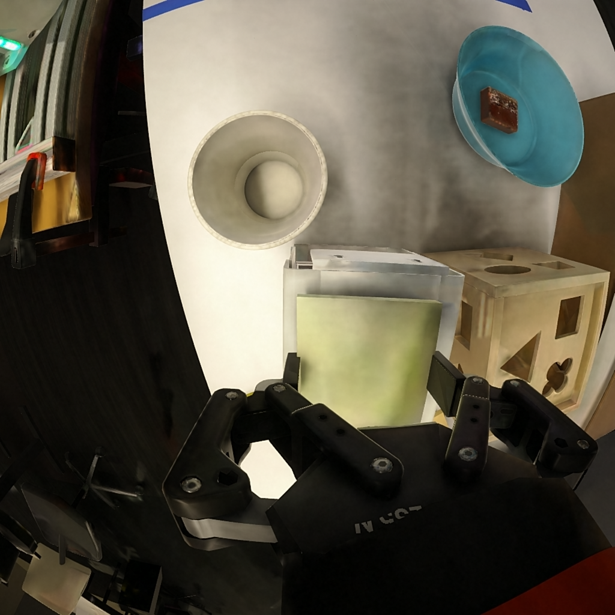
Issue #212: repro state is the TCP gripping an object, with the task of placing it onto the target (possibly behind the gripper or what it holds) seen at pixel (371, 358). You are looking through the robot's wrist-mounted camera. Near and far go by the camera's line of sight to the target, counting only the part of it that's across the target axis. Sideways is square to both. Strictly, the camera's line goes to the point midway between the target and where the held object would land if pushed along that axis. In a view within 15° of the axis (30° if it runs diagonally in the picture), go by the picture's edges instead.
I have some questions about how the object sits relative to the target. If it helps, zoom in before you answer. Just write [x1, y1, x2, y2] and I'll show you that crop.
[180, 220, 560, 600]
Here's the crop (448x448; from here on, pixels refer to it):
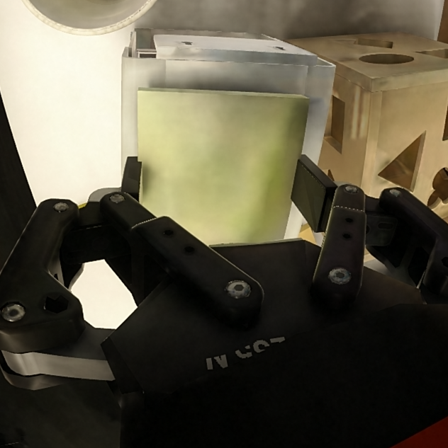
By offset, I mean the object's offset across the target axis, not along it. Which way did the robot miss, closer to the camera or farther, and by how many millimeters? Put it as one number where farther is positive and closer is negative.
-7.8 mm
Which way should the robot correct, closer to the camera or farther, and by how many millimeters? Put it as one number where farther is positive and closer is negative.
+7.8 mm
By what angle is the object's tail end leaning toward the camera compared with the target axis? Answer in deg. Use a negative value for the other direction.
2
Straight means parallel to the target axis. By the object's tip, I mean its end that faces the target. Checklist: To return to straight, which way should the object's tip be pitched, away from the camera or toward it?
The tip should be pitched 2° toward the camera.
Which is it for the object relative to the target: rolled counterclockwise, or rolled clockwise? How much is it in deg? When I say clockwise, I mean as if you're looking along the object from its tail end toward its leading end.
counterclockwise, 1°
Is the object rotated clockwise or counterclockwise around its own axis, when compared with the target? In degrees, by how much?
counterclockwise, 1°
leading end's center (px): x=217, y=170
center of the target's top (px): x=226, y=163
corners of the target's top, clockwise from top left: x=156, y=46, x=310, y=54, x=273, y=246, x=149, y=250
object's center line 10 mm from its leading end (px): x=221, y=180
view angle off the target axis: 31°
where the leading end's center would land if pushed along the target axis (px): x=211, y=155
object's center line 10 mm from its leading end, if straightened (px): x=221, y=180
